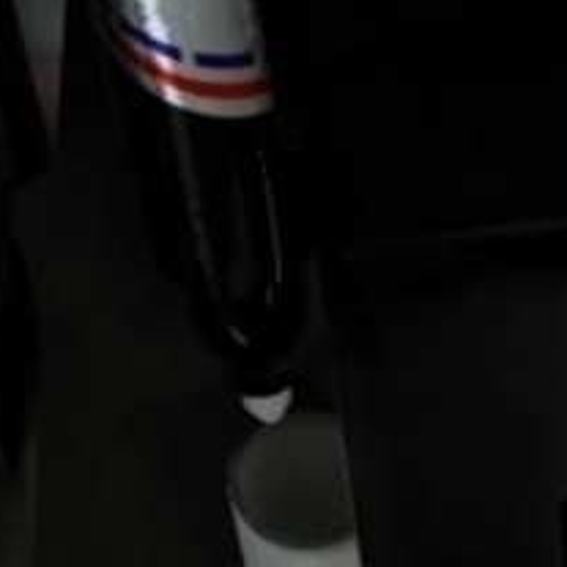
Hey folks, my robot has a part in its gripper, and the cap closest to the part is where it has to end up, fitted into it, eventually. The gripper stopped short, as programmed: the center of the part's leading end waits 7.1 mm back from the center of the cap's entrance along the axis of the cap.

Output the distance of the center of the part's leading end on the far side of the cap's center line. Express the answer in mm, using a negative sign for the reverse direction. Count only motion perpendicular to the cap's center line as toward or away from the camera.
-0.2
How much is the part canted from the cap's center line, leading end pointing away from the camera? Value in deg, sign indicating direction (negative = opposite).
0
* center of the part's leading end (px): [271, 416]
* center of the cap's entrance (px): [304, 471]
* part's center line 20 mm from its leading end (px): [234, 233]
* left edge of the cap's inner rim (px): [238, 483]
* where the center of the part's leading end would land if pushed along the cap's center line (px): [283, 478]
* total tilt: 0 degrees
